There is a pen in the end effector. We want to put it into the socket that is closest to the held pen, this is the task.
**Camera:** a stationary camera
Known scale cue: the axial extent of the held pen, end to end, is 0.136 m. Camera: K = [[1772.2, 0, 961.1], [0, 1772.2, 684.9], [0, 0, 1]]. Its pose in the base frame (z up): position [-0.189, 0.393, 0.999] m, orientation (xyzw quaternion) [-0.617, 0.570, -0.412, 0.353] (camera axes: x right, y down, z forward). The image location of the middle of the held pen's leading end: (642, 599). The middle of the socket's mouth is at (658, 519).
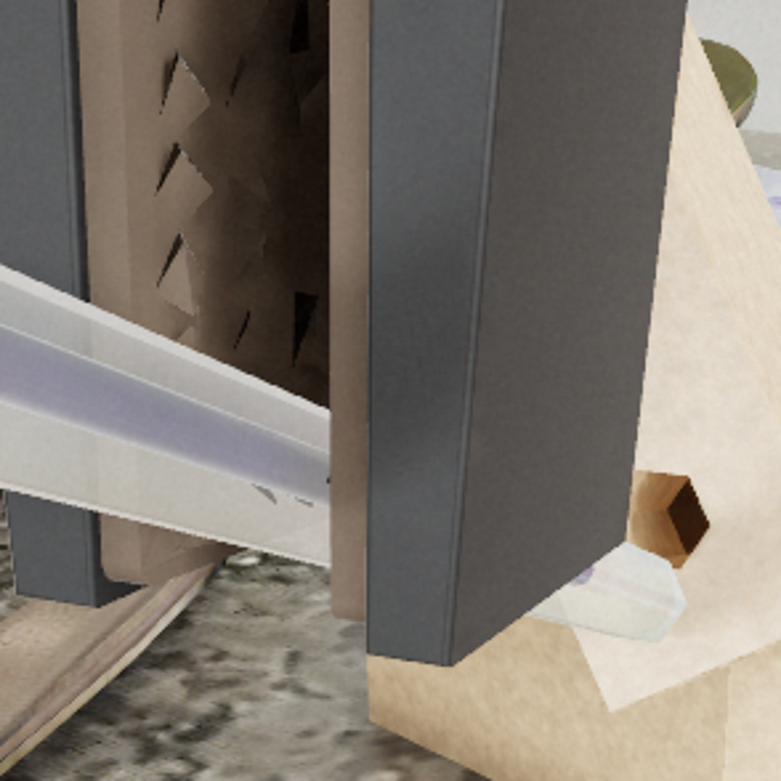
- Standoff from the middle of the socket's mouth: 0.2 cm

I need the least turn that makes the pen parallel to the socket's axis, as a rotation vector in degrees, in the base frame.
[-2, -9, -1]

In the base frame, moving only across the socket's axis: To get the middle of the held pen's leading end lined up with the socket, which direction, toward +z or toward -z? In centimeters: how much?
+z, 0.7 cm
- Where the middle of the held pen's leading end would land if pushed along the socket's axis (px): (650, 597)
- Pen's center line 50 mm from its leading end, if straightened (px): (381, 659)
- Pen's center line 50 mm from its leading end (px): (413, 523)

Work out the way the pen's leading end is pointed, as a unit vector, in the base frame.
[0.89, -0.12, -0.44]
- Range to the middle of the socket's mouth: 15.6 cm

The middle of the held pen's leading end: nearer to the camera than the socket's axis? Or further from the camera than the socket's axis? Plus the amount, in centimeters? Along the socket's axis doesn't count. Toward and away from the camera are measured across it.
Further, 0.2 cm

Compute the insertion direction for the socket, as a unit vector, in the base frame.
[0.95, -0.15, -0.29]

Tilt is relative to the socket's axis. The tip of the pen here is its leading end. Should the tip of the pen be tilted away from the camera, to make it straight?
No

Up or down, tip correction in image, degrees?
Up 9°

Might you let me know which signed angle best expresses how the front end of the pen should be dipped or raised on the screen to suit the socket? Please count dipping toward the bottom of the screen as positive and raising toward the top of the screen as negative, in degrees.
-9°
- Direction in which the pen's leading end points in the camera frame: [0.08, 0.04, 1.00]
